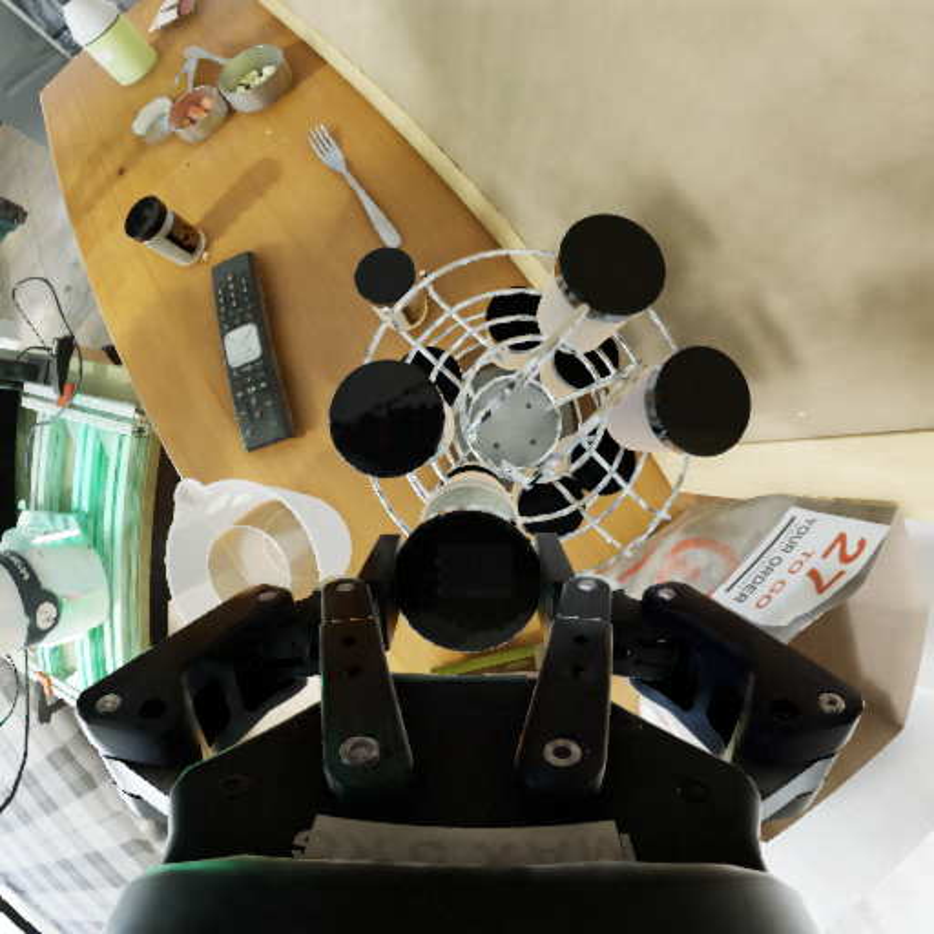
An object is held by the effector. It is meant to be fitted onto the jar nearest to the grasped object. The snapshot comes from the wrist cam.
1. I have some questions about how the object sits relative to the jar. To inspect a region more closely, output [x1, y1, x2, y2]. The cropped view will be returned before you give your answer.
[290, 340, 580, 630]
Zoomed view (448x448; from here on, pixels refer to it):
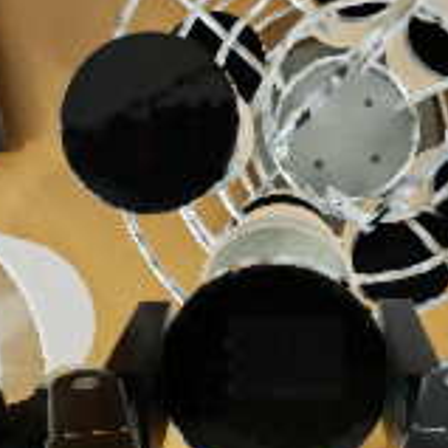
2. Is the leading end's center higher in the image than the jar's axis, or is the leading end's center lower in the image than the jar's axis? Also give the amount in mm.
6 mm lower
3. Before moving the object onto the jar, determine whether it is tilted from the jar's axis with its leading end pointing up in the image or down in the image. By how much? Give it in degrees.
0°
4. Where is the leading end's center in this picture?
(275, 362)
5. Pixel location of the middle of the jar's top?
(277, 296)
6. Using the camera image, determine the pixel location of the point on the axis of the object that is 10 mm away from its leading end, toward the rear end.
(274, 375)
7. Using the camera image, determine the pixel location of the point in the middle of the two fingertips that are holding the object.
(275, 342)
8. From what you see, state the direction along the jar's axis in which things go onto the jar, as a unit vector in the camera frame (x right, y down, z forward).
[0.03, -0.04, 1.00]
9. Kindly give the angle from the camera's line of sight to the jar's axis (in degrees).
10
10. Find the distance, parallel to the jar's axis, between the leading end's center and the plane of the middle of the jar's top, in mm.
Unclear when looking along the axis: probably 30 to 50 mm. A look from the side would settle it.
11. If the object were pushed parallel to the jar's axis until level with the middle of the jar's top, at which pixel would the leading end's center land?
(279, 320)
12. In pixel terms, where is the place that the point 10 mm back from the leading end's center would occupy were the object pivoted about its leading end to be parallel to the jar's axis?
(274, 375)
